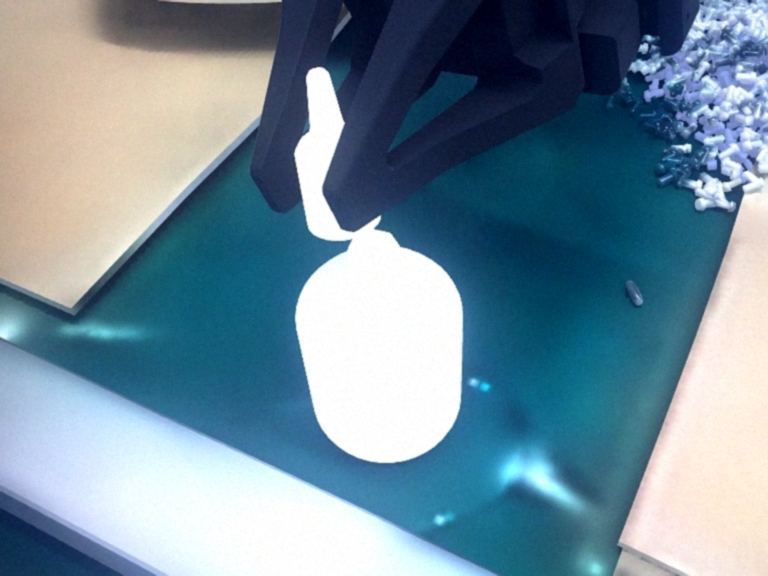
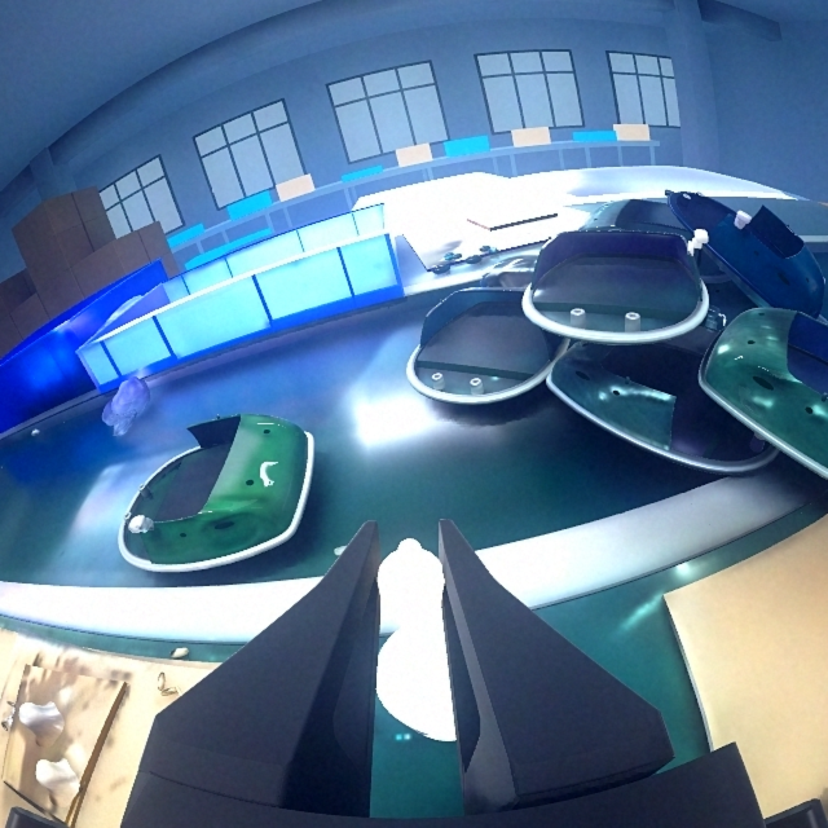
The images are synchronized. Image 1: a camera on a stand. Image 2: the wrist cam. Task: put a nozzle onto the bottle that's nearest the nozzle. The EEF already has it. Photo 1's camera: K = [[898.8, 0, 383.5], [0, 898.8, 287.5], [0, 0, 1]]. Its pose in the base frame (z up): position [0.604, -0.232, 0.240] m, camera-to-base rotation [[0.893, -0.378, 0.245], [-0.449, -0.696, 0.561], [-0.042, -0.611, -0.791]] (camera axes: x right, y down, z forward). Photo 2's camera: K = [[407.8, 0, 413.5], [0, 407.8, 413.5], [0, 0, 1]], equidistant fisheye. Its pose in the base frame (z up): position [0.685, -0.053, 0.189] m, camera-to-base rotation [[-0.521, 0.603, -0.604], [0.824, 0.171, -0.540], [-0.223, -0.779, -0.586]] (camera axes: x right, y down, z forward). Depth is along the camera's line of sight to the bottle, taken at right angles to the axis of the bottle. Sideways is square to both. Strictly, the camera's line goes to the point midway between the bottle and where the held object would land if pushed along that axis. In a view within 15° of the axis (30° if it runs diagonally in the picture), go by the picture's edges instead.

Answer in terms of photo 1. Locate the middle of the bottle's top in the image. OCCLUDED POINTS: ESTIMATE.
(373, 248)
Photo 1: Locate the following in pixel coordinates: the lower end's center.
(344, 218)
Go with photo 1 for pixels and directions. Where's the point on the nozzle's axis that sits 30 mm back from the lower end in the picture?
(323, 100)
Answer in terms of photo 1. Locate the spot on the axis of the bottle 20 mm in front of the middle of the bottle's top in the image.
(369, 192)
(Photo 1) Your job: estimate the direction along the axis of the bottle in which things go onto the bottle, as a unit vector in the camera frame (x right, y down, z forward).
[0.04, 0.61, 0.79]
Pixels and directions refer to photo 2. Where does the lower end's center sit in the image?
(412, 598)
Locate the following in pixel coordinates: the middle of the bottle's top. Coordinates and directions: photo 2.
(420, 647)
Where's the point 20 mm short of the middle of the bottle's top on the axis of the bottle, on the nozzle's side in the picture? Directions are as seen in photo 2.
(404, 623)
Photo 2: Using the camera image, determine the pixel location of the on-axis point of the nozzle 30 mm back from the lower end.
(406, 556)
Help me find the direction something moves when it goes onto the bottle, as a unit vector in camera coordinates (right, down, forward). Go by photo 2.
[0.22, 0.78, 0.59]
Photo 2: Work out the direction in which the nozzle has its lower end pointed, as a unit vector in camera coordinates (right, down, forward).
[0.03, 0.69, 0.72]
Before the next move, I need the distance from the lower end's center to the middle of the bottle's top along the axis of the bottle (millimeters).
18 mm
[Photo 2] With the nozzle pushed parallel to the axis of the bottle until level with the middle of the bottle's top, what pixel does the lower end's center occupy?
(425, 623)
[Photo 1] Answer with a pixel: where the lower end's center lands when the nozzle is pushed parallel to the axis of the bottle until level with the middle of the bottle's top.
(350, 268)
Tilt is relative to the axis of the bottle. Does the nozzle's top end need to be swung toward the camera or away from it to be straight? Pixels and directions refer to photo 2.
The top end needs to be swung away from the camera.
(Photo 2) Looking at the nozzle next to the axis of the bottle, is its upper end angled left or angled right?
Right
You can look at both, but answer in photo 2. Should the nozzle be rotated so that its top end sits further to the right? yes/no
no
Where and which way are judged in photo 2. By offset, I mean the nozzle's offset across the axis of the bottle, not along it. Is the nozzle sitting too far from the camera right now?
Yes
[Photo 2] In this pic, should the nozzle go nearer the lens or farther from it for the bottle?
Nearer
